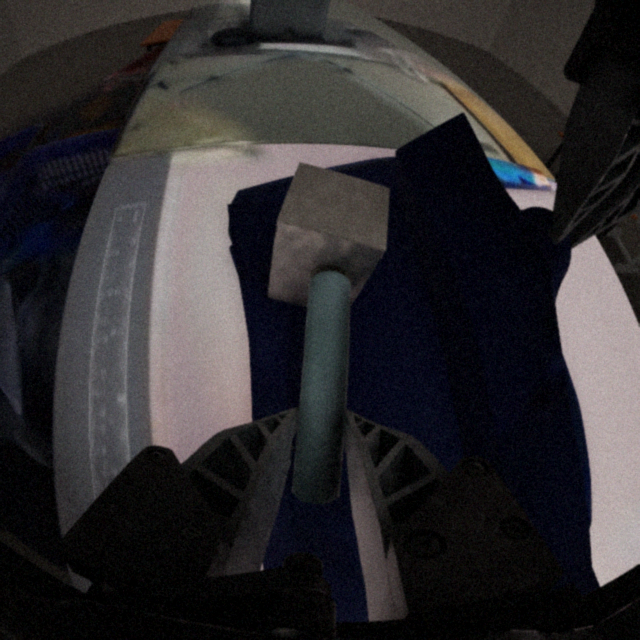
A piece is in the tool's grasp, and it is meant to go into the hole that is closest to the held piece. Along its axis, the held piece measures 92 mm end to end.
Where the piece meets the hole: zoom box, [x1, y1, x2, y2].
[150, 220, 390, 460]
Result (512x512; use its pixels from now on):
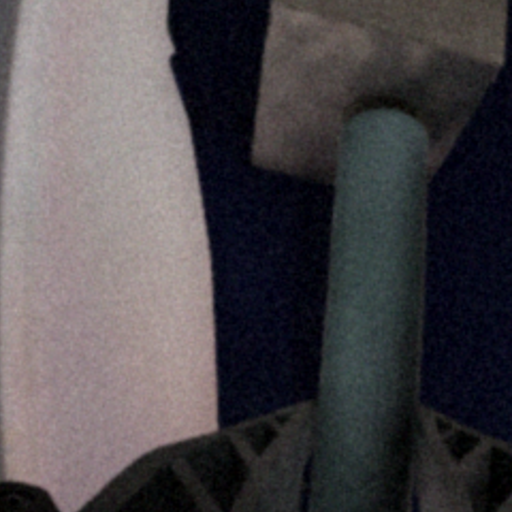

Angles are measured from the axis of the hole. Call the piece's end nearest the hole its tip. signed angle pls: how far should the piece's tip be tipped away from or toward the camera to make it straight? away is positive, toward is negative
+6°

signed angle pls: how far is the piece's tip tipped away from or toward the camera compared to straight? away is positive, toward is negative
-6°

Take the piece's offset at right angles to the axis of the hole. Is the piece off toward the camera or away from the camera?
toward the camera

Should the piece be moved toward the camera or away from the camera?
away from the camera

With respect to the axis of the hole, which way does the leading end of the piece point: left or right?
left
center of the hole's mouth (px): (385, 122)
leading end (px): (384, 121)
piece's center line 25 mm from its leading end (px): (377, 238)
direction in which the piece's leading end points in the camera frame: [0.07, -0.94, 0.34]
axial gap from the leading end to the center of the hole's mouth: 0.001 m
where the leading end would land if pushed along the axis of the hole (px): (385, 116)
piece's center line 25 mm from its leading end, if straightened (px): (363, 230)
